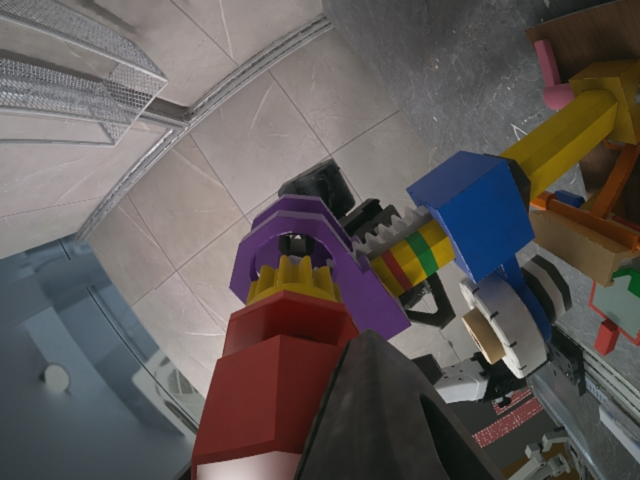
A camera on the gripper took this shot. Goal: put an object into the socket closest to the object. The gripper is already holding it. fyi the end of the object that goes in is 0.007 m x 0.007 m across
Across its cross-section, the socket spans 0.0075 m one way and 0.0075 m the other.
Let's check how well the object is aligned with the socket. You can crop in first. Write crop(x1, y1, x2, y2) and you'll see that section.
crop(240, 200, 360, 320)
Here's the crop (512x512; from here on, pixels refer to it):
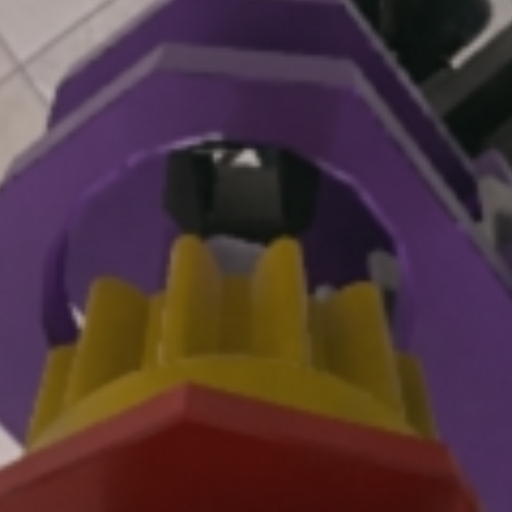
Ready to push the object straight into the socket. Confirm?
No. Twist the object 23° counterclockwise, as seen from its back end. Then push it straight in.
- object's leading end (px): [236, 263]
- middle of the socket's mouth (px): [241, 188]
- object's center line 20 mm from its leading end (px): [234, 382]
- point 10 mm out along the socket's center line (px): [236, 227]
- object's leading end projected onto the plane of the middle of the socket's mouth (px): [244, 192]
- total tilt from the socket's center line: 3°
